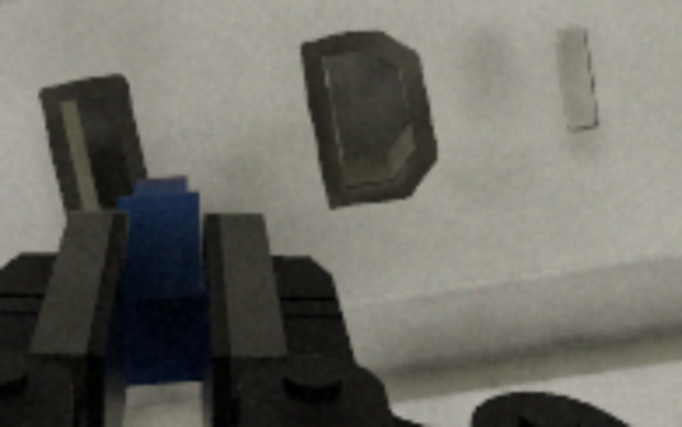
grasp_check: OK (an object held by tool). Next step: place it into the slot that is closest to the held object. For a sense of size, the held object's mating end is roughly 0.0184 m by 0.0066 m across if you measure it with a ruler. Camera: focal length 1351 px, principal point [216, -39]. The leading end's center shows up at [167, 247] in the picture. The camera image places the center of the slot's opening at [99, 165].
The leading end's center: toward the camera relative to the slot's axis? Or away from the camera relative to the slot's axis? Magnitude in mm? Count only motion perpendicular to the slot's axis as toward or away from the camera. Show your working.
Leading end at [167, 247], slot at [99, 165]
Gap along the axis ≈ 14.2 mm
Pushed straight in, it lands at [177, 205]
Its miss has a component of 13.6 px away from the camera
Scale that way ≈ 6.99 px/mm
Offset = 13.6 / 6.99 = 1.9 mm
Final answer: away, 1.9 mm
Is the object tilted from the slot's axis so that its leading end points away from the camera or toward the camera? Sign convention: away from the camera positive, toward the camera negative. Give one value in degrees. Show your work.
Leading end at [167, 247]
20 mm back along its center line: [164, 316]
If it were straight, that would be at [150, 319]
The difference has a component of 6.5 px toward the camera
At about 8.4 px/mm, that's 6.5 / 8.4 = 0.8 mm
Its tail end leans asin(0.8 / 20) = 2° that way, so its leading end points away from the camera
Final answer: 2
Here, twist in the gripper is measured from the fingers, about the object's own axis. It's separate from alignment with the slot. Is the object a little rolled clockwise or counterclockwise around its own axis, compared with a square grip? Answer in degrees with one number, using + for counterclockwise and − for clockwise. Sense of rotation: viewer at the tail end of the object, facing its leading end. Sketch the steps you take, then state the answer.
Across its leading end, its midline runs from [141, 249] to [193, 245]
Square in the fingers, that would run from [141, 247] to [193, 247]
So it's rolled about 6° counterclockwise
Final answer: 6
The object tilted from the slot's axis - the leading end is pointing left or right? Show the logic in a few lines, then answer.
Leading end at [167, 247]
20 mm back along its center line: [164, 316]
If it were straight, that would be at [150, 319]
The difference has a component of 12.9 px right
At about 9.04 px/mm, that's 12.9 / 9.04 = 1.4 mm
Its tail end leans asin(1.4 / 20) = 4° that way, so its leading end points left
Final answer: left
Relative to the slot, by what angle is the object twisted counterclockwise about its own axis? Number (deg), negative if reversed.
-6
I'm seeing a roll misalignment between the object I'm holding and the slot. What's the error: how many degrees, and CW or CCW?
6° CW
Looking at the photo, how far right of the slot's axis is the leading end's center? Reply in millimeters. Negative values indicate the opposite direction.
11.7
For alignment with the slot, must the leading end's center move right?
no
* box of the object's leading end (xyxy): [134, 175, 199, 318]
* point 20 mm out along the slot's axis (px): [75, 221]
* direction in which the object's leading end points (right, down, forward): [-0.02, -0.17, 0.98]
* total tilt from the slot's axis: 5°
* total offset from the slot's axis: 11.8 mm
